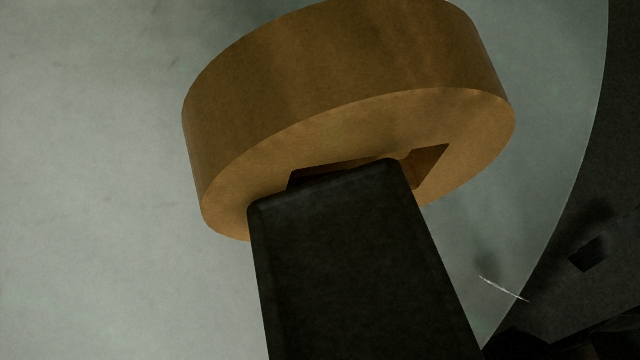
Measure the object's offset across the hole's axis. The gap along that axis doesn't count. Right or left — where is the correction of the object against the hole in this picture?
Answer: Right

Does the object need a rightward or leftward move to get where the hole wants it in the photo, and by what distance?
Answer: Rightward, 11.9 mm

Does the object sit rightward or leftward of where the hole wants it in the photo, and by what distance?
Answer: Leftward, 11.9 mm

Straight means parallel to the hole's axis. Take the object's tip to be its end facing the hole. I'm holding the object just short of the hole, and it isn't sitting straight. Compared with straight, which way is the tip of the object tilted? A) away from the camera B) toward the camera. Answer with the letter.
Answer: A

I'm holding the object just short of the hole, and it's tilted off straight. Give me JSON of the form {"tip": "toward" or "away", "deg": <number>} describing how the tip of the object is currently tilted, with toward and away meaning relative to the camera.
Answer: {"tip": "away", "deg": 24}

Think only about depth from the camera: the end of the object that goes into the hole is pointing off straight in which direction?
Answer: Away from the camera

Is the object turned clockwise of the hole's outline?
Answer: No.

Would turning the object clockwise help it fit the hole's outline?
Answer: Yes.
